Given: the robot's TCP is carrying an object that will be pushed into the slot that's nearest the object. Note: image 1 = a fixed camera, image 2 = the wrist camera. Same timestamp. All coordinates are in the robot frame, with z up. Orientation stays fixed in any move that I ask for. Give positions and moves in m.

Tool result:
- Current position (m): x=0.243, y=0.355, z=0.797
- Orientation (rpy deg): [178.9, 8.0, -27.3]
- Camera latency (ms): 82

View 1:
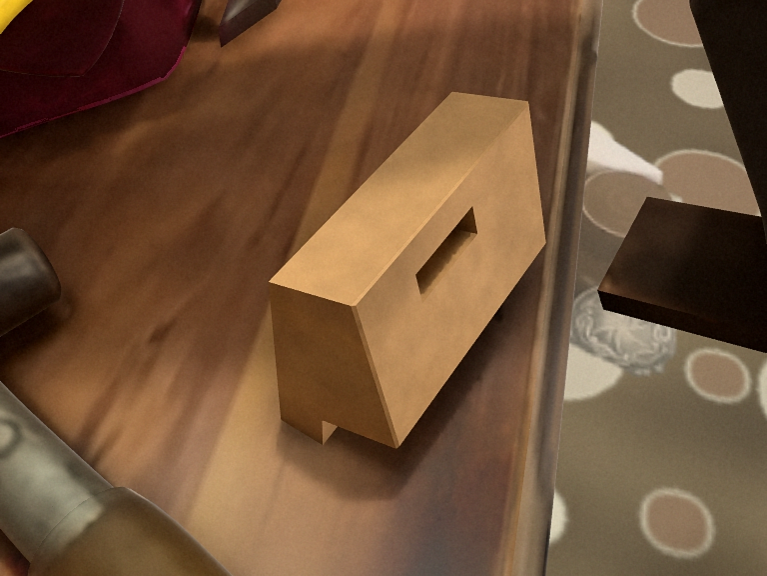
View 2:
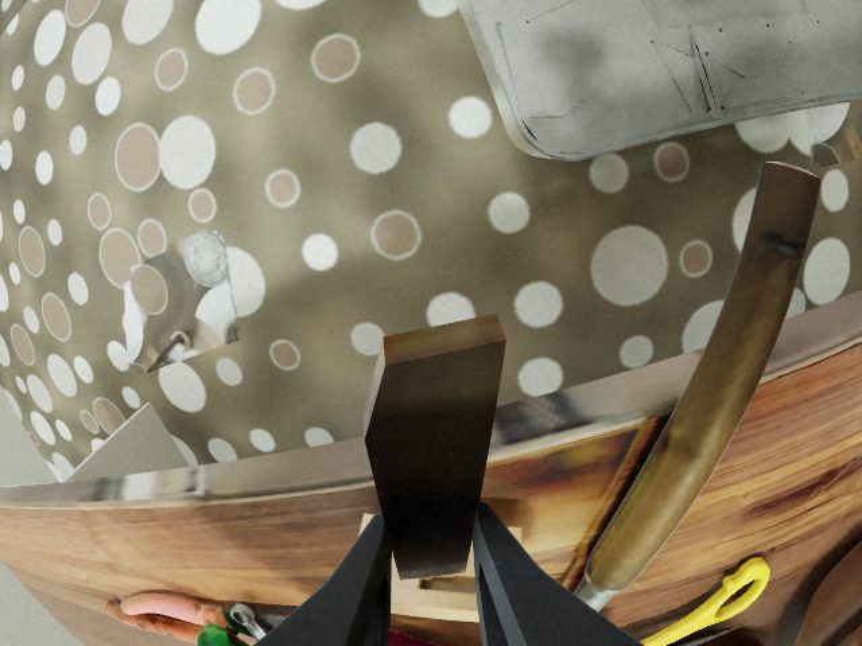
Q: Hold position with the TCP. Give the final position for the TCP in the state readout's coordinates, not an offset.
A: x=0.243, y=0.355, z=0.797
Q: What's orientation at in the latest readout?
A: [178.9, 8.0, -27.3]
